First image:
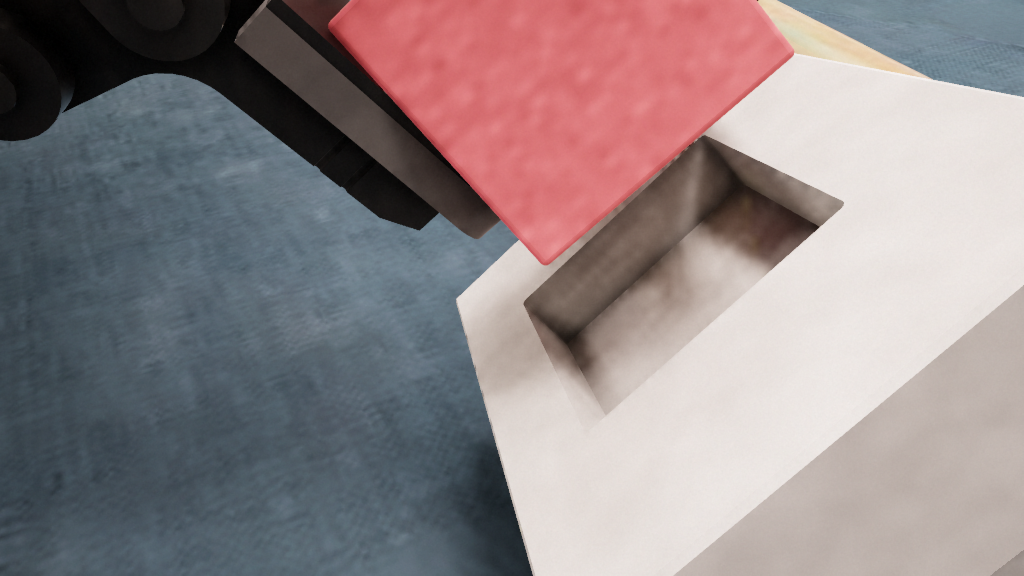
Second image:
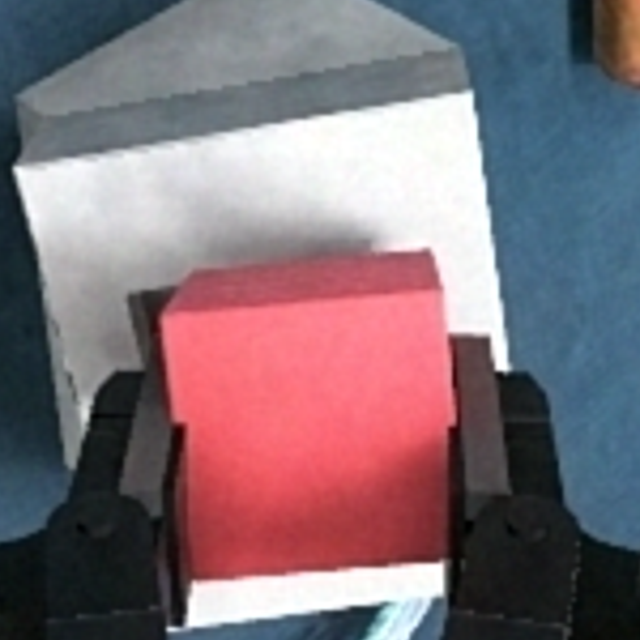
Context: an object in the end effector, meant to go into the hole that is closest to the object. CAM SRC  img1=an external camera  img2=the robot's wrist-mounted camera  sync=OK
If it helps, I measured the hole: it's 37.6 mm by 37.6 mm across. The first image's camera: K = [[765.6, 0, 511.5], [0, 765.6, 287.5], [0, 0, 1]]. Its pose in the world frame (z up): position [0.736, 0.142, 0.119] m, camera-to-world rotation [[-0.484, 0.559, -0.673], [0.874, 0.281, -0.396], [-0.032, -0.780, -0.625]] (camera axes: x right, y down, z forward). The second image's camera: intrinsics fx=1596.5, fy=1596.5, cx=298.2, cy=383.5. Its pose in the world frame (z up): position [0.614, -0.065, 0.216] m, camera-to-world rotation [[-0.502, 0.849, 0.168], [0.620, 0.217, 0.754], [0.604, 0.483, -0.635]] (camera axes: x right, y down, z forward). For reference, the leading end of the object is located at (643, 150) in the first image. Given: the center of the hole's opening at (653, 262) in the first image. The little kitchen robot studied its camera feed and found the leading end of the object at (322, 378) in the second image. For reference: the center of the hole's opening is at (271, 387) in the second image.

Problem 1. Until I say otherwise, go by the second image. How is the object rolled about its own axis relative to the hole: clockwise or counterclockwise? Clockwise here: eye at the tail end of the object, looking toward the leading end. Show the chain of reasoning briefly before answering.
Across its leading end, its midline runs from (202, 389) to (442, 367)
Matched to the hole, that would run from (204, 396) to (441, 359)
So it's rolled about 4° clockwise
Answer: Clockwise
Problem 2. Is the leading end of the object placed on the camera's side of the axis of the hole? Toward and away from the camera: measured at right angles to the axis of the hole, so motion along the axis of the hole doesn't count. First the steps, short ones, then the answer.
The second image: leading end at (322, 378), hole at (271, 387)
The first image: leading end at (643, 150), hole at (653, 262)
Let g be the gap along the axis, d the offset away from the second image's camera, and s the offset to the right in the second image
s ≈ 7.5 mm
In the second image it looks -2.1 mm out along the axis: 0.44 g + 0.9 d - 0.03 s = -2.1
In the first image it looks 11.7 mm out along the axis: 0.87 g - 0.47 d - 0.11 s = 11.7
Solving: g = 10.5 mm, d = -7.2 mm
Answer: Yes
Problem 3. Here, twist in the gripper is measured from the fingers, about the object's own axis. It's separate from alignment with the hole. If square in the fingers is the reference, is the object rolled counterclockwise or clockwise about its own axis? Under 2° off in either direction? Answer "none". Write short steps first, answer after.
Across its leading end, its midline runs from (202, 389) to (442, 367)
Square in the fingers, that would run from (202, 377) to (443, 379)
So it's rolled about 6° counterclockwise
Answer: Counterclockwise
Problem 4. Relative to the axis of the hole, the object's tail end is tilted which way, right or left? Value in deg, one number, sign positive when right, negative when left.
-1
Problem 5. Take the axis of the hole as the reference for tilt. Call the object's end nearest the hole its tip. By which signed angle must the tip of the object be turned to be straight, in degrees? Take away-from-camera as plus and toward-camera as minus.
-13°
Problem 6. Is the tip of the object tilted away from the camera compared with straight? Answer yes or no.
yes
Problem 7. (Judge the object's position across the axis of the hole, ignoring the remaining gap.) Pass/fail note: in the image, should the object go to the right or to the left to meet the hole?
To the left
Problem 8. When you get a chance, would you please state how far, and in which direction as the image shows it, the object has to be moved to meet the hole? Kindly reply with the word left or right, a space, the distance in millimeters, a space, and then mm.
left 7.5 mm
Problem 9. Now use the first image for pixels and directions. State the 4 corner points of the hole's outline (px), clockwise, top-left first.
(522, 302), (703, 134), (847, 203), (585, 433)
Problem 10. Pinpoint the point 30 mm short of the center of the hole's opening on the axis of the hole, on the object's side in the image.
(499, 95)
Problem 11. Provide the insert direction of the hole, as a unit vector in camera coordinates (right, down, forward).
[0.67, 0.63, 0.39]
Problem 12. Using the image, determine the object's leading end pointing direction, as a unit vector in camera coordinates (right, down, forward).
[0.67, 0.72, 0.19]
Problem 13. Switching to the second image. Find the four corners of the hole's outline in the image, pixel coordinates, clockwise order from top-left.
(124, 293), (373, 255), (410, 475), (177, 508)
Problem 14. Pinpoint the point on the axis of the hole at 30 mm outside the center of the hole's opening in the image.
(260, 482)
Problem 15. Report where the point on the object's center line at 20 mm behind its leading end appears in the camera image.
(318, 410)
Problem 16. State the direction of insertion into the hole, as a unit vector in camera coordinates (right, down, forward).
[0.03, -0.43, 0.90]
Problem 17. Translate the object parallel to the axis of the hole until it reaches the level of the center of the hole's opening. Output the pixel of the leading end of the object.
(323, 348)
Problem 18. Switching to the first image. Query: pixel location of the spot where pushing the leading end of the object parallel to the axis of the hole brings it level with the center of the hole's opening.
(689, 204)
